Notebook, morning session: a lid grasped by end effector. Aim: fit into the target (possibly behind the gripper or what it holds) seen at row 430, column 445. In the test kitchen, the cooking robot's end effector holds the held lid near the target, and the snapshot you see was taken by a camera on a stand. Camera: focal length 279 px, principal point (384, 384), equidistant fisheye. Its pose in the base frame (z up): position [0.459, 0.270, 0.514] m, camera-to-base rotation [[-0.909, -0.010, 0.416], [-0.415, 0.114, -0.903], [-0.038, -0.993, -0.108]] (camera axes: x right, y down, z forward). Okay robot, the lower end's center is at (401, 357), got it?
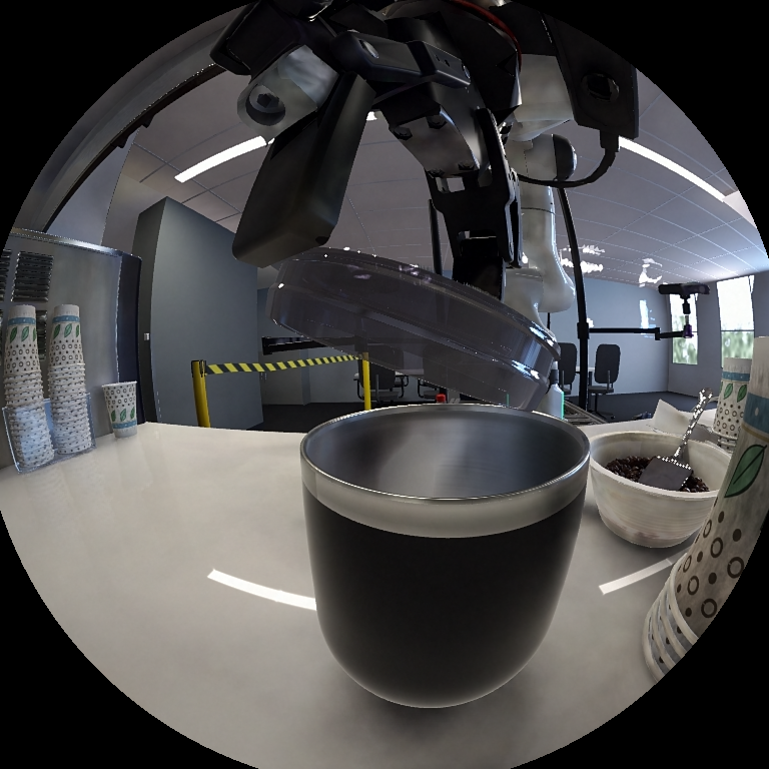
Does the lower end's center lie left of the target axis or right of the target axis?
left
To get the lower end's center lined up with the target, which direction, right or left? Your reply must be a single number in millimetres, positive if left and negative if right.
-12
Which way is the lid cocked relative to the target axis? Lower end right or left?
left
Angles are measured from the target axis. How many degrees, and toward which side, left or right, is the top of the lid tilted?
22 degrees, right
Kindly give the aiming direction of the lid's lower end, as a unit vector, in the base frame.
[0.37, 0.08, -0.93]
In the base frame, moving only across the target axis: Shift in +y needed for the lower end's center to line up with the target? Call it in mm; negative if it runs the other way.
-4
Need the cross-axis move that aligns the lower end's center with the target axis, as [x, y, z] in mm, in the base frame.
[-10.9, -4.3, 0.0]
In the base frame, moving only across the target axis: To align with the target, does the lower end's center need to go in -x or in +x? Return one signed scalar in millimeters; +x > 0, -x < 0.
-11
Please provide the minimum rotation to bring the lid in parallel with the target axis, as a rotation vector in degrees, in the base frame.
[-4, 22, 0]
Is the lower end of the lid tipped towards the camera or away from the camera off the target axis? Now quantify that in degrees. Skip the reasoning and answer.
2 deg away
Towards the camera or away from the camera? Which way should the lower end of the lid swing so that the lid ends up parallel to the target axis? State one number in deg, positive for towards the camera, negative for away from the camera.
+2
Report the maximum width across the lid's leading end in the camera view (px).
286
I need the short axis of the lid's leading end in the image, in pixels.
27
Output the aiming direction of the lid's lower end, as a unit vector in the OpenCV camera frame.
[-0.33, 0.93, 0.19]
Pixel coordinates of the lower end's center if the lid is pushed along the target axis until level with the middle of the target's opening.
(403, 431)
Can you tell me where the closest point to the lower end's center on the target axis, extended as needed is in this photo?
(444, 356)
